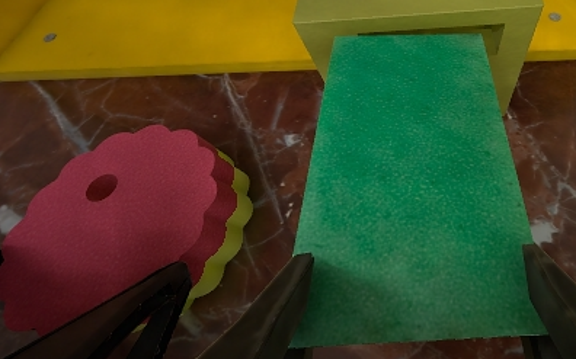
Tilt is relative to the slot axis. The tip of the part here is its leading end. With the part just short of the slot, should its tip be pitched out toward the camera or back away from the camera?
Out toward the camera
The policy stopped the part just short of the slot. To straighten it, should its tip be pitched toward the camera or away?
Its tip should be pitched toward the camera.
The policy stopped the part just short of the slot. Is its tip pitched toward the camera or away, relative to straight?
Its tip is pitched away from the camera.
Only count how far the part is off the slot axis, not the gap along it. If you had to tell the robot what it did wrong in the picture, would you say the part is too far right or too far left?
I'd say it's too far left.
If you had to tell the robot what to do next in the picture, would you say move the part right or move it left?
I'd say move it right.
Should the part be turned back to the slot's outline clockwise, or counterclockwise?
counterclockwise
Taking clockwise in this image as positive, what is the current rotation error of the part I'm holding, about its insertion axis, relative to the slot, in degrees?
+4°
